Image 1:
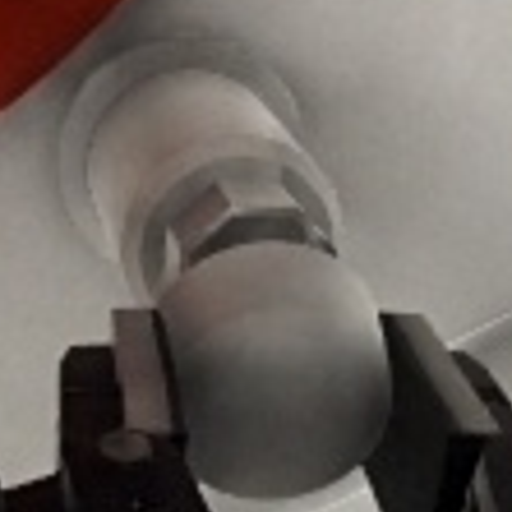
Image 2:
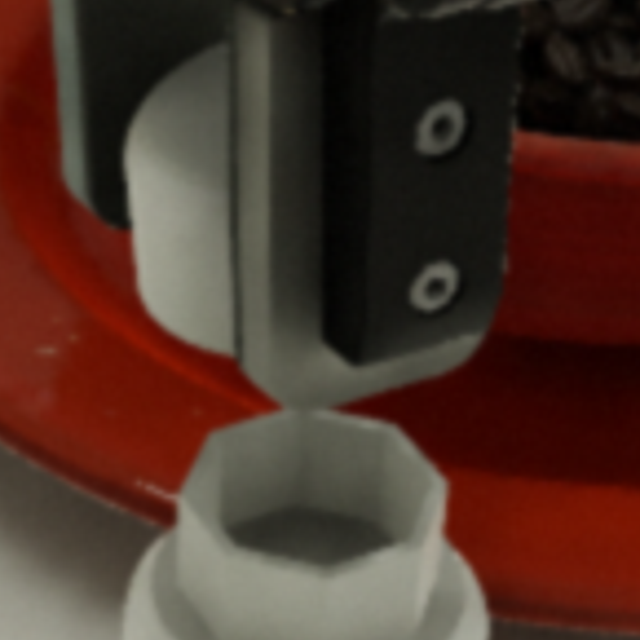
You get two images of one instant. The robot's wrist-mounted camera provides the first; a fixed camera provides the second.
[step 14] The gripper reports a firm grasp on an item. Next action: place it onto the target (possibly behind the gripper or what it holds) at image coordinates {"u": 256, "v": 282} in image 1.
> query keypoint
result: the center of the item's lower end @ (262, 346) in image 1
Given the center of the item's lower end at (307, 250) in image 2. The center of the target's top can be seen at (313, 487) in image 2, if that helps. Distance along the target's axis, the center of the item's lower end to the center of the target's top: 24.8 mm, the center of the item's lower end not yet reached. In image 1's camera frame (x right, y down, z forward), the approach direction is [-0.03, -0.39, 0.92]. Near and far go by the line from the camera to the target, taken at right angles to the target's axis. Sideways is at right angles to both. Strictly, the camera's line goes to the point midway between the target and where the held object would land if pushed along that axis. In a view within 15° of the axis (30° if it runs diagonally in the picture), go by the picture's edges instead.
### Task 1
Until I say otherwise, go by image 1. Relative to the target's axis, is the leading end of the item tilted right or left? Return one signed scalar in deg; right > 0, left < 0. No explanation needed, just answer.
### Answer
+9
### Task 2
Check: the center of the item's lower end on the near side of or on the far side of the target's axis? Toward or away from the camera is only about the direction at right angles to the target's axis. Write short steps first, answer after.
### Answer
Image 1: leading end at (262, 346), target at (256, 282)
Image 2: leading end at (307, 250), target at (313, 487)
Let g be the gap along the axis, d the offset away from image 1's camera, and s the offset to the right in image 1
s ≈ -3.8 mm
In image 1 it looks 7.7 mm out along the axis: 0.44 g + 0.9 d + 0.02 s = 7.7
In image 2 it looks 22.0 mm out along the axis: 0.76 g - 0.58 d - 0.28 s = 22.0
Solving: g = 24.9 mm, d = -3.5 mm
Final answer: Near side
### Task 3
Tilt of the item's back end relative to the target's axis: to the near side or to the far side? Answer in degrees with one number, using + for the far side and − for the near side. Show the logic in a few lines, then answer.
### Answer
If it were straight, the item would be seen about 29° from end-on
It's seen about 35° from end-on
Its back end leans 35 - 29 = 6° to the far side, so its leading end points to the near side
Final answer: +6
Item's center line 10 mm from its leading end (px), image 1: (273, 391)
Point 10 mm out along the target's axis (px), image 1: (272, 308)
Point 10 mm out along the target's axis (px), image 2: (318, 408)
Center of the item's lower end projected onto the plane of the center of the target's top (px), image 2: (296, 456)
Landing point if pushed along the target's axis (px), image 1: (225, 277)
